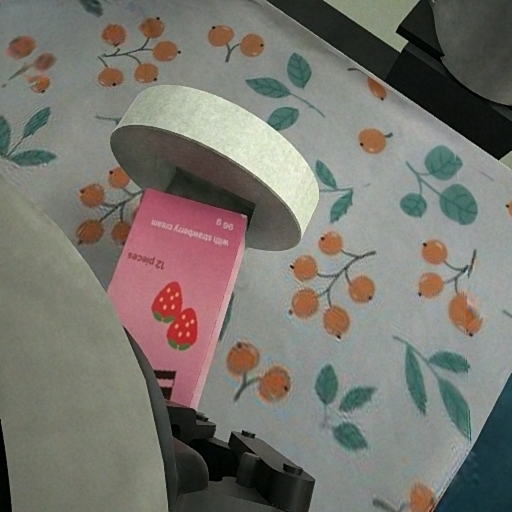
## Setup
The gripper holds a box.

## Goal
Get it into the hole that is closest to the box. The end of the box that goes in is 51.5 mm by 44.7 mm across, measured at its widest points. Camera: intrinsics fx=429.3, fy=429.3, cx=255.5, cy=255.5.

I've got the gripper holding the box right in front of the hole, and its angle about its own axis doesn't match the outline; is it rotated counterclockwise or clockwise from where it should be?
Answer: It's rotated 5° counterclockwise from where it should be.

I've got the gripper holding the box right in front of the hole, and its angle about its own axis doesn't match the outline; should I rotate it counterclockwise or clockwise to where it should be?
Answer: Rotate it 5° clockwise.

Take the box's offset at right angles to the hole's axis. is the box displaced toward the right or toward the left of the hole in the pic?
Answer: toward the right

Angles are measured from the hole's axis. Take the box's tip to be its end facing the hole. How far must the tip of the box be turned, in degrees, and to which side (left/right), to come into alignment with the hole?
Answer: 9 degrees, right

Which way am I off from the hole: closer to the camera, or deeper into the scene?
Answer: Deeper into the scene.

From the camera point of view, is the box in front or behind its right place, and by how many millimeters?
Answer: Behind, 2.5 mm

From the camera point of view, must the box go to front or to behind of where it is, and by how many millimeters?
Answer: To front, 2.5 mm
